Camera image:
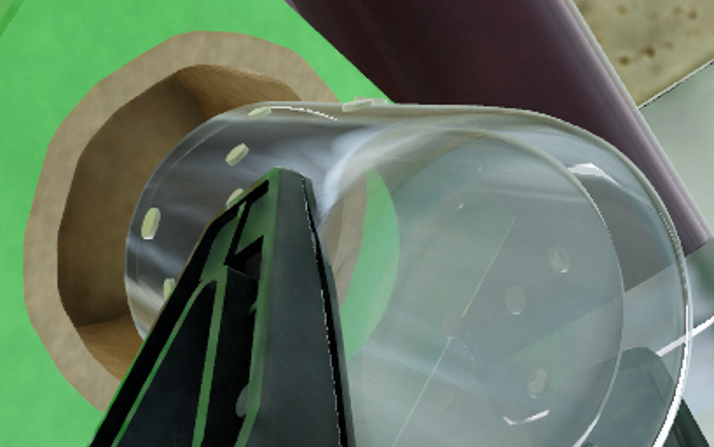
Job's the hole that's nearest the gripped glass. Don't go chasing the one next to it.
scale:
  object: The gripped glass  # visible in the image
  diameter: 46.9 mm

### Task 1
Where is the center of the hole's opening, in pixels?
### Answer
(211, 232)
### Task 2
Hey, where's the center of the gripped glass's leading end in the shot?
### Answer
(270, 254)
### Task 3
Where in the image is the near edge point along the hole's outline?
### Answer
(69, 178)
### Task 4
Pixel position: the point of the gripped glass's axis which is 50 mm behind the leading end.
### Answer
(456, 326)
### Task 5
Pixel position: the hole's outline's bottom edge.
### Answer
(149, 393)
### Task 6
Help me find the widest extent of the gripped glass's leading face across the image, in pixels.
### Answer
306 px
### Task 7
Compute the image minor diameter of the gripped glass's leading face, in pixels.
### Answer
276 px
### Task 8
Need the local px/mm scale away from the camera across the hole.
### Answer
5.5
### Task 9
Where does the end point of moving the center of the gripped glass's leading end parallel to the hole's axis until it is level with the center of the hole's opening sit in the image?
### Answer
(211, 232)
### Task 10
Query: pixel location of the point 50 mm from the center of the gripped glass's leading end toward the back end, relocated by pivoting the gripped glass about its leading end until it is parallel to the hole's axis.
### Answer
(536, 354)
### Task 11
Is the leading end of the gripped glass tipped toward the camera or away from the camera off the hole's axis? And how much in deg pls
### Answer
away, 14 deg
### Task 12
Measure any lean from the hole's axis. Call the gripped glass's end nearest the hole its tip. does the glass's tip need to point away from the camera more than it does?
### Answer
no
